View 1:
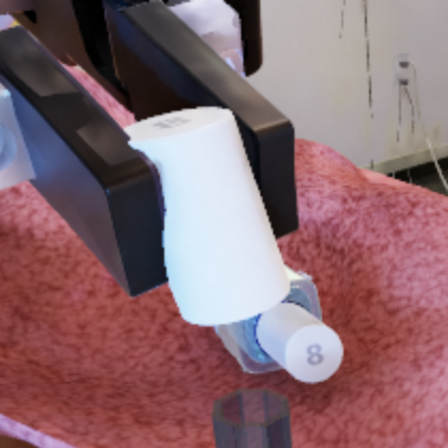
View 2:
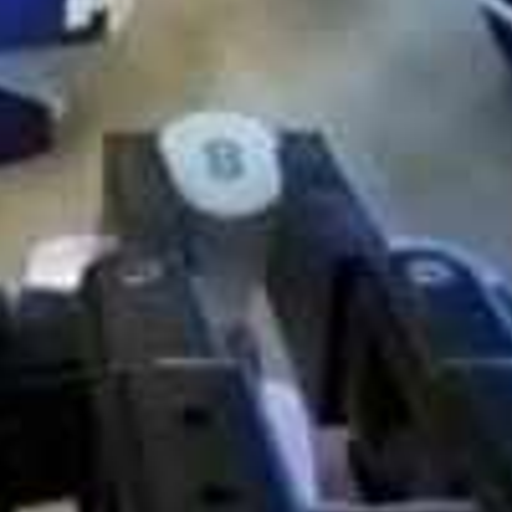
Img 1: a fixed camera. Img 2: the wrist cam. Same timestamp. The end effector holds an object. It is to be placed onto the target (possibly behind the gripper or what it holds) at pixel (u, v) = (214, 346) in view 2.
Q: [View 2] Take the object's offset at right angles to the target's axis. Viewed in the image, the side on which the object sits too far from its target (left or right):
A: Left

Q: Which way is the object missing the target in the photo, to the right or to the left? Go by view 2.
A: It's missing it to the left.

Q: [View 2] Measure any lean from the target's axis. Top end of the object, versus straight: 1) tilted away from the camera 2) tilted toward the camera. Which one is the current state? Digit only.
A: 2

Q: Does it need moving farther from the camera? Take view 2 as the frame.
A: Yes.

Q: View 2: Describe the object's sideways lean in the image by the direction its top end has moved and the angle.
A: Right, 11°
